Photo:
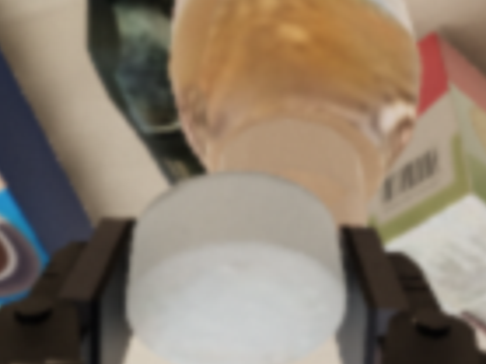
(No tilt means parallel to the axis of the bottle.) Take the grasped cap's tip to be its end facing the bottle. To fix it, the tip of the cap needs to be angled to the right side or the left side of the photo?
It needs to be angled to the right side.

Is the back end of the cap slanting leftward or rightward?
It slants rightward.

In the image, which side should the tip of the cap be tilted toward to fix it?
Right

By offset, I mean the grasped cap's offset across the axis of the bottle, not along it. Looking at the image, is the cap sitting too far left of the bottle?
Yes

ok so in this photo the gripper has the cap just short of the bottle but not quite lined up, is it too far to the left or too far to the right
too far to the left

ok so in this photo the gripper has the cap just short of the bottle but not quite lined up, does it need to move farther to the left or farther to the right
farther to the right

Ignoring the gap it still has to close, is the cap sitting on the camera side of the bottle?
Yes

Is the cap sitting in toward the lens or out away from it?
in
